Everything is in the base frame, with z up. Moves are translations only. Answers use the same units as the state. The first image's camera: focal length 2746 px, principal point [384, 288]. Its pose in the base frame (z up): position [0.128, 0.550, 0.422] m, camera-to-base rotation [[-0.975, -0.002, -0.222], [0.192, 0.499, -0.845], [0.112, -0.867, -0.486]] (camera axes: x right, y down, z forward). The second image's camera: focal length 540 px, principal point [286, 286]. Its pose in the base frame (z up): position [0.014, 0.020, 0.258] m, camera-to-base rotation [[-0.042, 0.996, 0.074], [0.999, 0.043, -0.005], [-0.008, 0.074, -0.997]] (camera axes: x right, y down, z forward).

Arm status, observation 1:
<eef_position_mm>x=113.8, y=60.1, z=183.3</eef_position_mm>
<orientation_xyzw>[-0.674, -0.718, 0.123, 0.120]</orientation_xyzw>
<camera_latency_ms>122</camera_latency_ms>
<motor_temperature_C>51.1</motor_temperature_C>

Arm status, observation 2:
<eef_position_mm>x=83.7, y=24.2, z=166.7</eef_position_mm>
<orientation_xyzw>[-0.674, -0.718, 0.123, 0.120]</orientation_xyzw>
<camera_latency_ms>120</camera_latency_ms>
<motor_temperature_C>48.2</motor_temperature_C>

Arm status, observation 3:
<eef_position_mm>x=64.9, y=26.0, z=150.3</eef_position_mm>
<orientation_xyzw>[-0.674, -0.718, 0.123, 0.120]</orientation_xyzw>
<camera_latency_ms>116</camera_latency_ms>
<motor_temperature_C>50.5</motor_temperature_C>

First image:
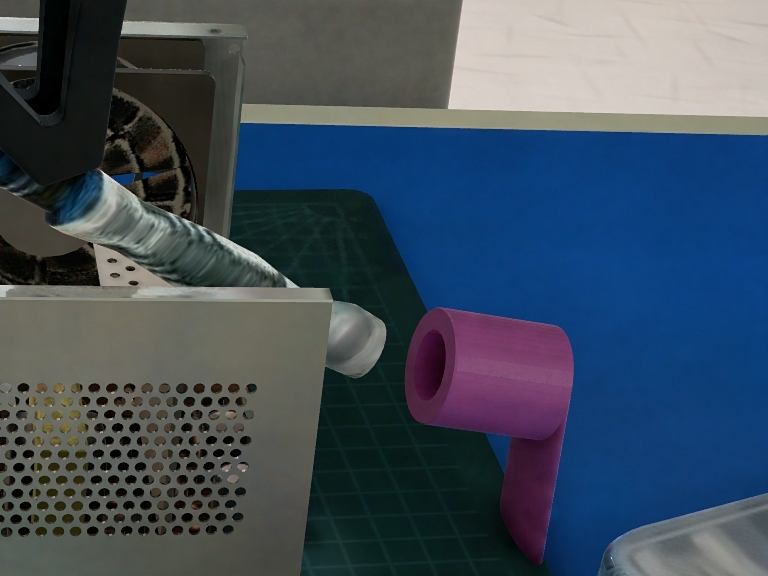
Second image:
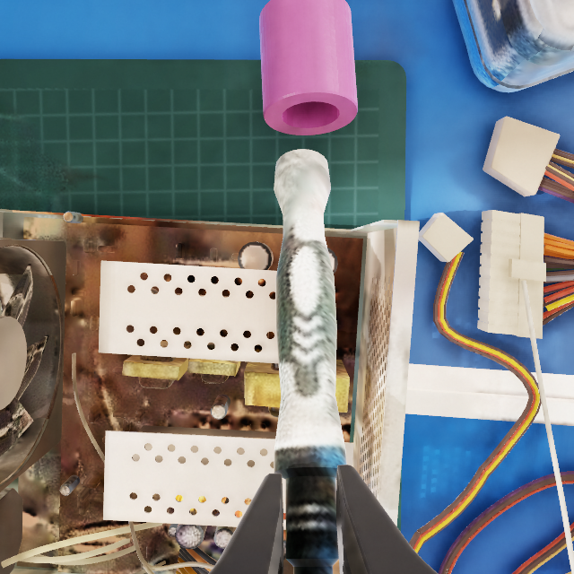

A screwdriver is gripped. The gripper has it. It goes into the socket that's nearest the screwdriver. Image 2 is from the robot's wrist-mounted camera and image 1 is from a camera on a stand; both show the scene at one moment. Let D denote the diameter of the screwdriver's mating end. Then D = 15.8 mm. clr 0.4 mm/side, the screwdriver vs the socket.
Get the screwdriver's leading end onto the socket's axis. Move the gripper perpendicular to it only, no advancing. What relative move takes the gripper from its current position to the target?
x=-0.3, y=3.3, z=0.1

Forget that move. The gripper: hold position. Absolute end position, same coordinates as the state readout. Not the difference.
x=64.9, y=26.0, z=150.3
